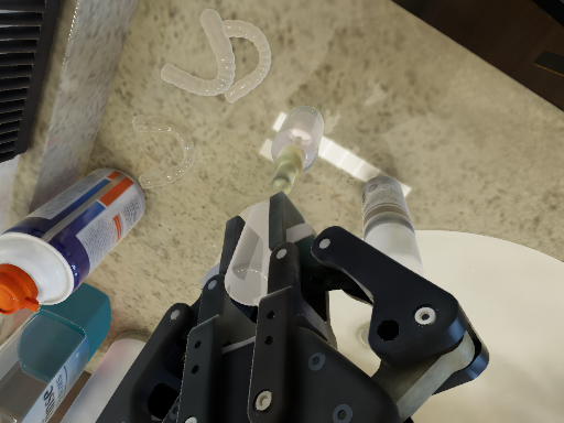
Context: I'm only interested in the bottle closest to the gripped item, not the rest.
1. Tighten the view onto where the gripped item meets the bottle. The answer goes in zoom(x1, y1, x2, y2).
zoom(210, 150, 330, 270)
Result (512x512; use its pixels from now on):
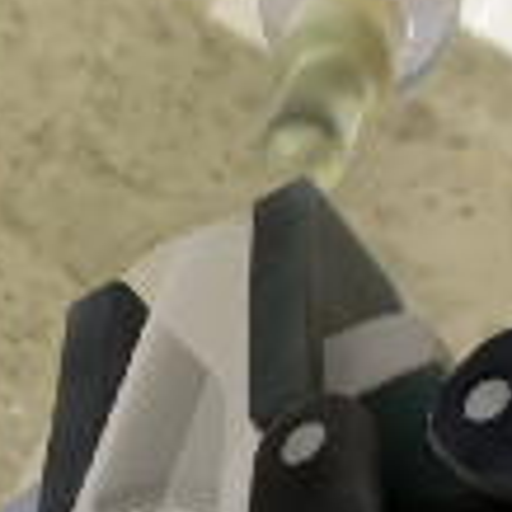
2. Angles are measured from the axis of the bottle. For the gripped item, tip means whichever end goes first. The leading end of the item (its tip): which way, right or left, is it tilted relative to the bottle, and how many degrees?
Left, 2.0°
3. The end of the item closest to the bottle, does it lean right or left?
It leans left.
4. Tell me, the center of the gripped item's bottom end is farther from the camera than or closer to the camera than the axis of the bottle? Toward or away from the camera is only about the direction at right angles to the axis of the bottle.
Farther
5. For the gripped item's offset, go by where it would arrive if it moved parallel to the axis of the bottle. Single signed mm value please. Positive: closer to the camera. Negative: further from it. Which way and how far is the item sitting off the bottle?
-3.4
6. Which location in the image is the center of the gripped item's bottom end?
x=252, y=295
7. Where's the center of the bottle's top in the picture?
x=301, y=157
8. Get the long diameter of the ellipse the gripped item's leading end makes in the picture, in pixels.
180 px
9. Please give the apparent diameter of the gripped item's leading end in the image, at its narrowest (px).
158 px
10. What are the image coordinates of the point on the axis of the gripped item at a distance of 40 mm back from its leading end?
x=197, y=496
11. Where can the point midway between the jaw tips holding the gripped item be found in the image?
x=238, y=298
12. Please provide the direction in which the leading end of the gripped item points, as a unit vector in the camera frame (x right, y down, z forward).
[0.10, -0.46, 0.88]
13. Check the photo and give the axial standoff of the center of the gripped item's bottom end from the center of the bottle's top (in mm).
31.7 mm
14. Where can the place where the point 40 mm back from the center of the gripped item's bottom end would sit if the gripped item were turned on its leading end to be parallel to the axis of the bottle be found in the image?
x=181, y=498
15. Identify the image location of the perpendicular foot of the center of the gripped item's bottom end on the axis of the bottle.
x=261, y=271
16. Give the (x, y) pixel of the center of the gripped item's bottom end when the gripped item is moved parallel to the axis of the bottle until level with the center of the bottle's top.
x=292, y=179
